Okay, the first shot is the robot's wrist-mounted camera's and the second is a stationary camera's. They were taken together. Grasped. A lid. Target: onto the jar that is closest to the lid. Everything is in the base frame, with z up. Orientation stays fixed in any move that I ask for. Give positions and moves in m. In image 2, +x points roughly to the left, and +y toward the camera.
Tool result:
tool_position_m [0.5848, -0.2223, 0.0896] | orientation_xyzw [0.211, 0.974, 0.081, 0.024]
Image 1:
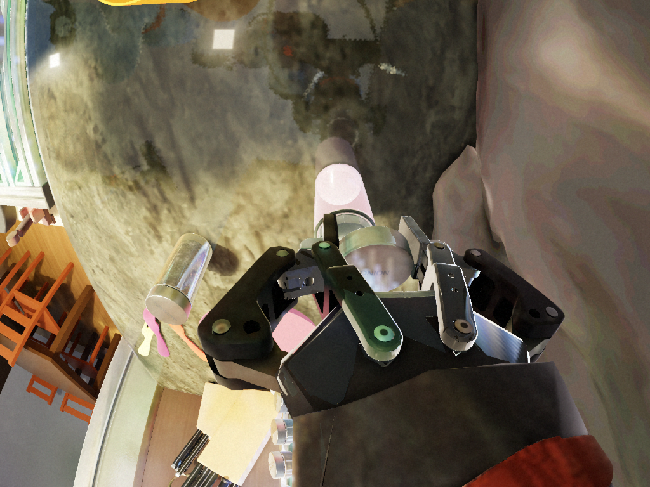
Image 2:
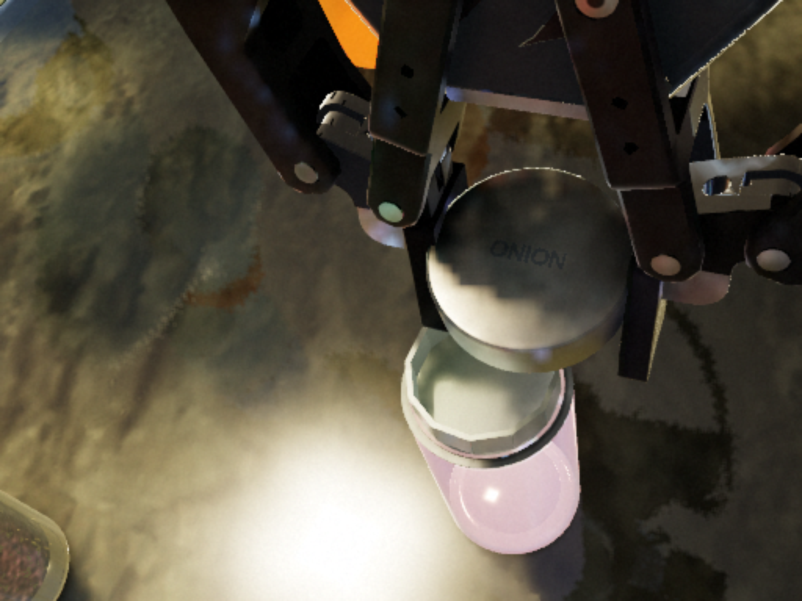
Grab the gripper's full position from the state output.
[0.5848, -0.2223, 0.0896]
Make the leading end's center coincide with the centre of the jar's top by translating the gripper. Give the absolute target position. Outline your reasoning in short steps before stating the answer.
Now at [0.5848, -0.2223, 0.0896]
Move by [0.0151, 0.0073, -0.0232]
x: 0.5848 + 0.0151 = 0.5999
y: -0.2223 + 0.0073 = -0.2150
z: 0.0896 - 0.0232 = 0.0664
So: [0.5999, -0.2150, 0.0664]
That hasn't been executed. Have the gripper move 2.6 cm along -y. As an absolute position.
[0.5848, -0.2483, 0.0896]
